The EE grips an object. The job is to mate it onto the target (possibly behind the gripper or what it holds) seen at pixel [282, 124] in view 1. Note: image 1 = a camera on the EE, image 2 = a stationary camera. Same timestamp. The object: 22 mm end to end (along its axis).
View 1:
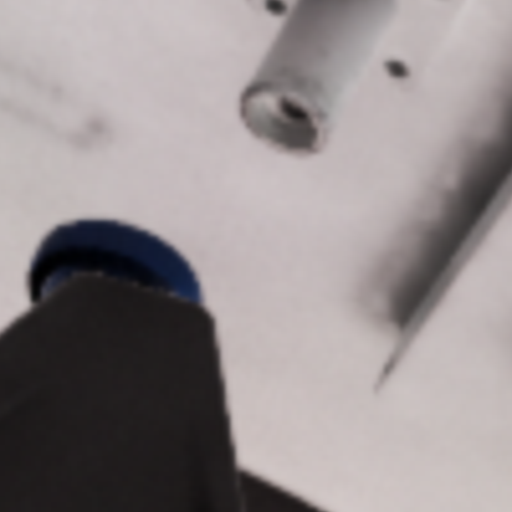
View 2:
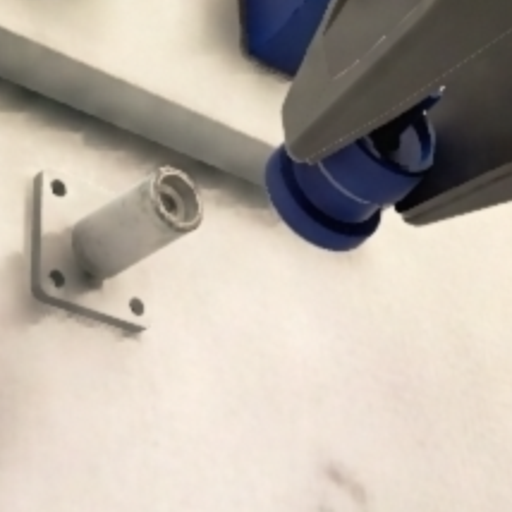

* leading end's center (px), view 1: (120, 276)
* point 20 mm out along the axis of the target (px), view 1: (180, 309)
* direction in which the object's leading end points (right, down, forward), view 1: [0.26, -0.77, 0.58]
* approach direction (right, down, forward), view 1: [0.42, -0.79, 0.44]
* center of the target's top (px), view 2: (178, 198)
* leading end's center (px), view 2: (315, 199)
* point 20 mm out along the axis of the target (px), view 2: (295, 127)
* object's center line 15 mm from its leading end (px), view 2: (392, 122)
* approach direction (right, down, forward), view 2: [-0.68, 0.47, 0.56]
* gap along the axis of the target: 0.0167 m
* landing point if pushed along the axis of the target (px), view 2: (217, 256)
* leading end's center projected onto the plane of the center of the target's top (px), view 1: (206, 128)
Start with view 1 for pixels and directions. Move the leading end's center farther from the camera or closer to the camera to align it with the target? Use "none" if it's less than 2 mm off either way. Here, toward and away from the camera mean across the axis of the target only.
closer
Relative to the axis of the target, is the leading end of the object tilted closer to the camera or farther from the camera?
farther
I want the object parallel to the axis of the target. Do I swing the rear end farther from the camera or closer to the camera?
farther
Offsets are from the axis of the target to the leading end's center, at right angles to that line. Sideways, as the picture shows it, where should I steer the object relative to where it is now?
Further right
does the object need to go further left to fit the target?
no
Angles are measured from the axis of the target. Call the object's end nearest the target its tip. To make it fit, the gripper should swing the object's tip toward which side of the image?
Right
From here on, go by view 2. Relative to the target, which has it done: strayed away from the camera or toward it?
away
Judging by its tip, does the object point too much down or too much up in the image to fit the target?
down
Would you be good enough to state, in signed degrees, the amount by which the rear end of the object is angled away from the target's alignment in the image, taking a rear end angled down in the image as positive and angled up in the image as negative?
-12°
